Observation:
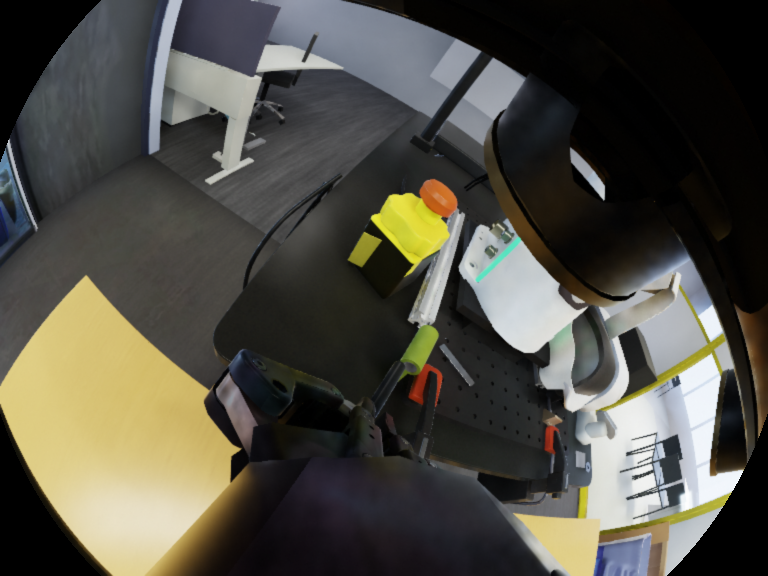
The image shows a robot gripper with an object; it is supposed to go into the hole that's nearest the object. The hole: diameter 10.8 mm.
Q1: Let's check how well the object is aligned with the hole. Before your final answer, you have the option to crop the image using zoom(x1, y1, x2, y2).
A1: zoom(360, 310, 460, 410)
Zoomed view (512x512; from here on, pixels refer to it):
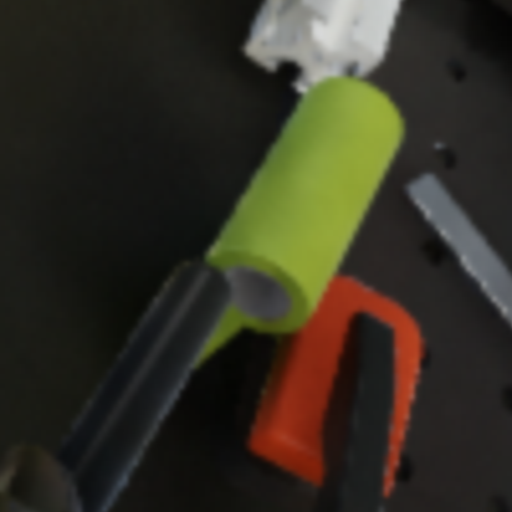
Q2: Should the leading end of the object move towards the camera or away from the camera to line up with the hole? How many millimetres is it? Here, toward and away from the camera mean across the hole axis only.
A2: 2 mm away
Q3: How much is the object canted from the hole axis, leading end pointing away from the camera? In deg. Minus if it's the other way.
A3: 2
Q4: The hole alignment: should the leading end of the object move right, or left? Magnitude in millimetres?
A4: 7 mm right
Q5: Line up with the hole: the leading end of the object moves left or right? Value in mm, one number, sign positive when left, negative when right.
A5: -7
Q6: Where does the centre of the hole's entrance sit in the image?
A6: (254, 293)
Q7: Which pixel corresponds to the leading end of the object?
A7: (209, 276)
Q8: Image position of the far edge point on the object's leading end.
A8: (201, 291)
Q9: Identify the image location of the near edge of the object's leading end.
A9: (218, 259)
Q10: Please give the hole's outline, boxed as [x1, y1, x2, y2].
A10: [223, 268, 287, 317]
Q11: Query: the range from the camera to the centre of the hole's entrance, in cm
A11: 22.3 cm
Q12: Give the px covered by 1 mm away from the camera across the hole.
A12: 3.8
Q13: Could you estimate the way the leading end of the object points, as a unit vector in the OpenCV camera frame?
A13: [0.45, -0.50, 0.74]
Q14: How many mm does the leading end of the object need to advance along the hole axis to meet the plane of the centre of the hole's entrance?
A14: 3 mm
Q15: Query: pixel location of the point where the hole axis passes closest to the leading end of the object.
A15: (247, 306)
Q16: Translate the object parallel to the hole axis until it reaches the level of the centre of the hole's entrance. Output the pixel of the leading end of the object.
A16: (217, 263)
